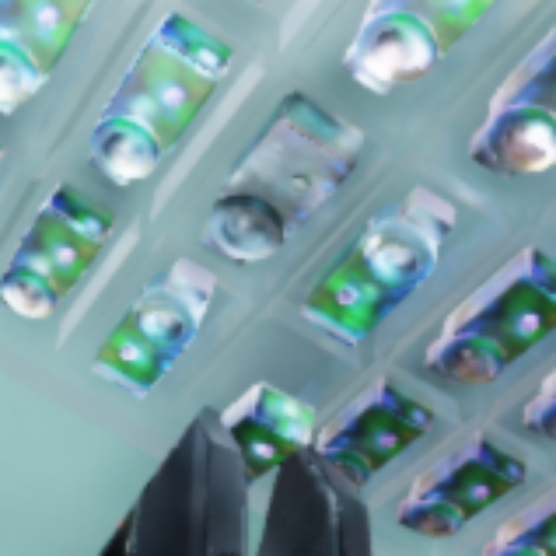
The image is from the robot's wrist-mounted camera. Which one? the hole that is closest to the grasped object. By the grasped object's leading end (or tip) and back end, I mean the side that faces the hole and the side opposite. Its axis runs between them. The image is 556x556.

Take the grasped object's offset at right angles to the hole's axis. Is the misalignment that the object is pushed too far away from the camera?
Yes
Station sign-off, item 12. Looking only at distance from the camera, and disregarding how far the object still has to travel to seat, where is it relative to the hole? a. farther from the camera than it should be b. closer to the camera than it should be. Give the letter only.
a
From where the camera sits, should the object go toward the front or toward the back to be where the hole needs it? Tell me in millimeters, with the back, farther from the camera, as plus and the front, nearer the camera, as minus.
-4.1 mm
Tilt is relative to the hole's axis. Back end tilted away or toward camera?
away
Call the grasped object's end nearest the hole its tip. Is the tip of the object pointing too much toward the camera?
Yes
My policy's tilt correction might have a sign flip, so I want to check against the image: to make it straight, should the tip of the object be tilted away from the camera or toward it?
The tip should be tilted away from the camera.
